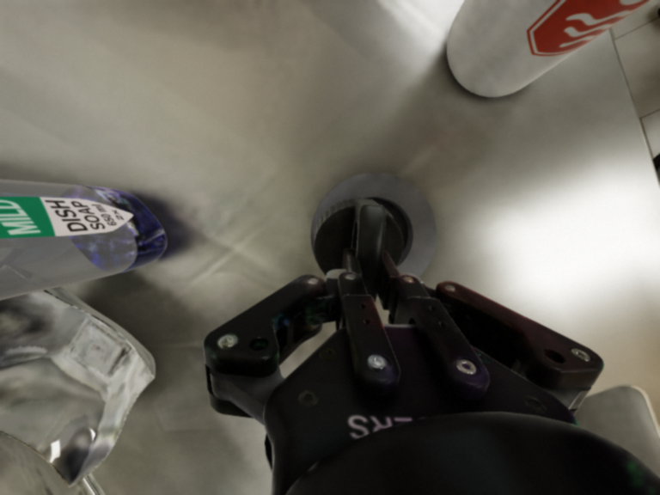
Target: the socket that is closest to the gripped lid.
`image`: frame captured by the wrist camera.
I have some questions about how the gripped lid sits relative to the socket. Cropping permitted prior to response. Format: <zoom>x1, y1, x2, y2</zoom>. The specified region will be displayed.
<zoom>260, 140, 440, 320</zoom>
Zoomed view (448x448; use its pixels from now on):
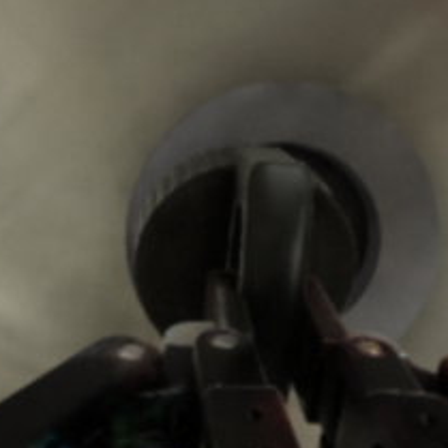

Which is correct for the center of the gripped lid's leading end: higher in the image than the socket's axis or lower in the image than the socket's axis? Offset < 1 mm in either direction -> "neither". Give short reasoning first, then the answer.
Leading end at [237, 246], socket at [280, 241]
Gap along the axis ≈ 16.3 mm
Pushed straight in, it lands at [236, 241]
Its miss has a component of 0.4 px up in the image
Scale that way ≈ 2.78 px/mm
Offset = 0.4 / 2.78 = 0.1 mm
=> neither

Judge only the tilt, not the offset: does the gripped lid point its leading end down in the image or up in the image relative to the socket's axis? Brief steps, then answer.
Leading end at [237, 246]
50 mm back along its center line: [259, 317]
If it were straight, that would be at [243, 269]
The difference has a component of 49.0 px down in the image
At about 3.78 px/mm, that's 49.0 / 3.78 = 13.0 mm
Its tail end leans asin(13.0 / 50) = 15° that way, so its leading end points up in the image
=> Up
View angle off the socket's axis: 8 degrees
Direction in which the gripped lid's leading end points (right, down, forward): [-0.02, -0.40, 0.91]
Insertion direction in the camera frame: [0.07, -0.15, 0.99]
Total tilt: 16 degrees
